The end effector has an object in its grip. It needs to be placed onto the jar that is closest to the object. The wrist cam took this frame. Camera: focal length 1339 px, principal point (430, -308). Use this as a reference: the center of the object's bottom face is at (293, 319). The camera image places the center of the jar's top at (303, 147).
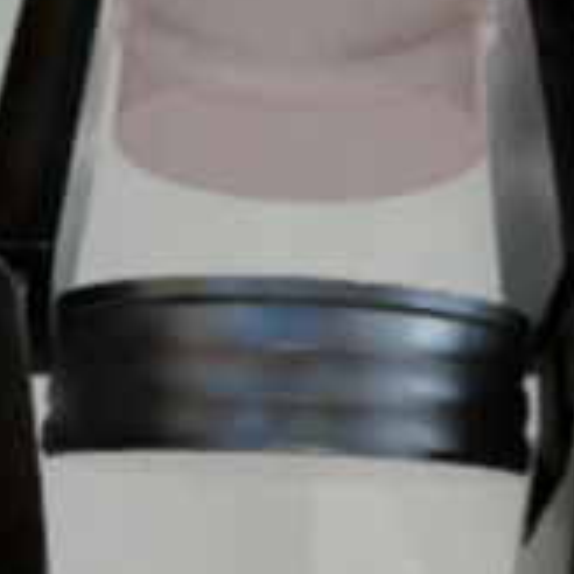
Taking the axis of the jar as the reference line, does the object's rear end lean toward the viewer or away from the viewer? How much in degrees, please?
Away, 4 deg
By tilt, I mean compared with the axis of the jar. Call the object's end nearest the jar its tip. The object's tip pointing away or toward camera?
toward
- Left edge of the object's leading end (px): (48, 307)
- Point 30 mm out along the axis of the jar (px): (281, 499)
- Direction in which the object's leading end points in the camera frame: [0.03, -0.84, 0.55]
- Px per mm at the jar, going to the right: 10.2
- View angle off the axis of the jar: 72 deg
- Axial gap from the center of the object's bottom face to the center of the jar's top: 15.9 mm
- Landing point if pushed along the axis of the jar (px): (304, 145)
